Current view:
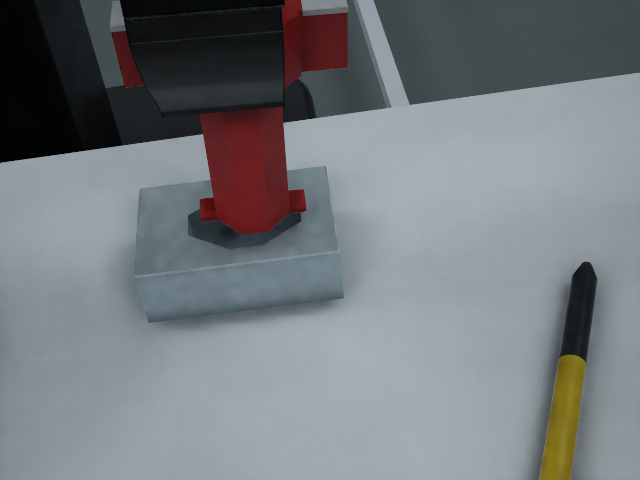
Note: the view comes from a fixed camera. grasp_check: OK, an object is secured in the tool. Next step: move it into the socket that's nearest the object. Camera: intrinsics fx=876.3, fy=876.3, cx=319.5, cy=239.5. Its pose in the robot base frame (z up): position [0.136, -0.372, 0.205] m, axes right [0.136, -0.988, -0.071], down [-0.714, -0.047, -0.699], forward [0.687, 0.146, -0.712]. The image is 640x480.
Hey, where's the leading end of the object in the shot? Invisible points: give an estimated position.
[253, 210]

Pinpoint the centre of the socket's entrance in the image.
[244, 218]

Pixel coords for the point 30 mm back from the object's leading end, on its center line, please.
[243, 129]

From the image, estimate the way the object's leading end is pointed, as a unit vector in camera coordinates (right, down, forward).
[0.02, 0.66, 0.75]

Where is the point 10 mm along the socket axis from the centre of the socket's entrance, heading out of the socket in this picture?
[239, 192]

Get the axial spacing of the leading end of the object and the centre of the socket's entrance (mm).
4.3 mm

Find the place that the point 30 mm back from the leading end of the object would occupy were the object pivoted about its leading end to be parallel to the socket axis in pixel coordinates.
[238, 125]

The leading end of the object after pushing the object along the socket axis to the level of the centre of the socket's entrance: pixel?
[255, 221]

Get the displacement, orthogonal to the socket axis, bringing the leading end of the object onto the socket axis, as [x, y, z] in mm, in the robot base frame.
[1.0, 3.5, 0.0]

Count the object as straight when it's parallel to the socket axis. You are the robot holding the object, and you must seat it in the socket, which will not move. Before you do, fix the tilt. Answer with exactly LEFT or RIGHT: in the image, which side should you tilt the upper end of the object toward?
LEFT

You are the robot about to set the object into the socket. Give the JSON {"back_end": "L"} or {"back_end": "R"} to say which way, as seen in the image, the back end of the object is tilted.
{"back_end": "R"}

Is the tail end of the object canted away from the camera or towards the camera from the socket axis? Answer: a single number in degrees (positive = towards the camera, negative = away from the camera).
+4

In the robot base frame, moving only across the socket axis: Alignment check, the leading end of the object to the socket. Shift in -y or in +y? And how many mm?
+y, 3.5 mm

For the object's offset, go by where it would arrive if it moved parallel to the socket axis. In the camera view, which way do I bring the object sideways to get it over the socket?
To the left

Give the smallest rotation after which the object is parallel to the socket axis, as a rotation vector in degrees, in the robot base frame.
[-3, 3, 0]

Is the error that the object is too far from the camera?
No

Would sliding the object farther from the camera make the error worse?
No

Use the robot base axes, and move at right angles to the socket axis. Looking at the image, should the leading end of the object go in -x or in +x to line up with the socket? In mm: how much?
+x, 1.0 mm
